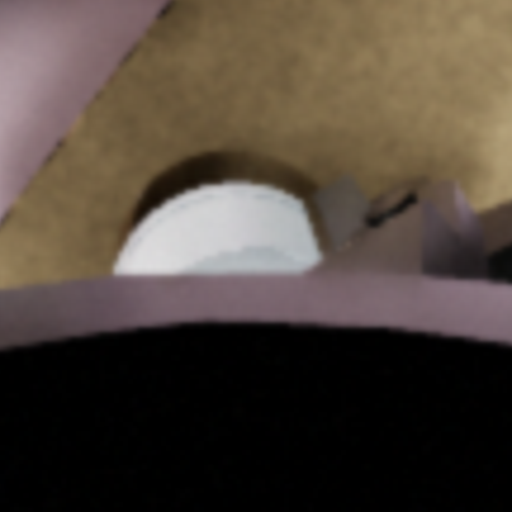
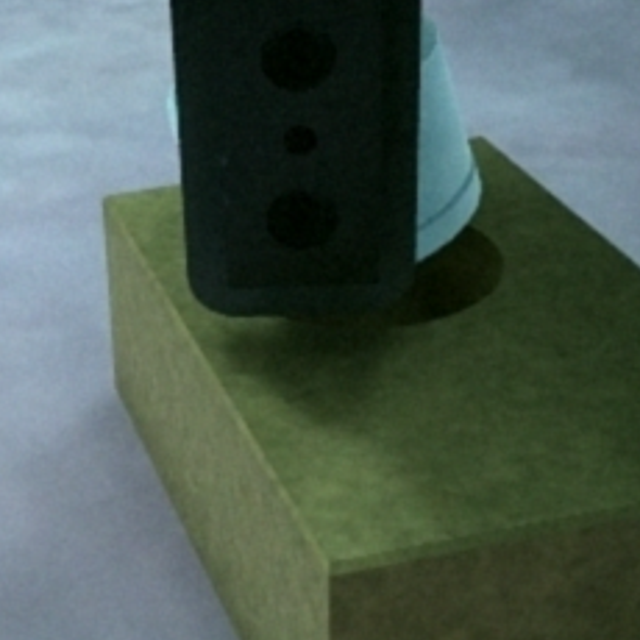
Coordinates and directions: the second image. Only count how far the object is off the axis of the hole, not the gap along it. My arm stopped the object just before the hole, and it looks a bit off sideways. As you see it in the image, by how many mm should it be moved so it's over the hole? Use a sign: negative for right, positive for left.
-1.9 mm

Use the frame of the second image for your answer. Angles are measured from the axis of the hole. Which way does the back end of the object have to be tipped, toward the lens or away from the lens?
Away from the lens

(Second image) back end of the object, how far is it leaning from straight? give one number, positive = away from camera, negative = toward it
-5°

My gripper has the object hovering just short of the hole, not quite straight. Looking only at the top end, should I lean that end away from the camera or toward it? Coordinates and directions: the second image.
Away from the camera.

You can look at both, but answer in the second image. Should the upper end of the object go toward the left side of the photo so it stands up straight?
No

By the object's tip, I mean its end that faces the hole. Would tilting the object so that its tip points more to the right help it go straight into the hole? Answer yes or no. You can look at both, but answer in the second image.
no

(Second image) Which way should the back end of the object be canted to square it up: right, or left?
It should be canted right.

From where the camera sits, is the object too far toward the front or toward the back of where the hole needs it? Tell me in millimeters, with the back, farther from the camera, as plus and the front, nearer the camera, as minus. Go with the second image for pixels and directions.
+1.0 mm

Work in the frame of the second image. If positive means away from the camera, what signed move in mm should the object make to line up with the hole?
-1.0 mm

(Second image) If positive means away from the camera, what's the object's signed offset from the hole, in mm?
+1.0 mm
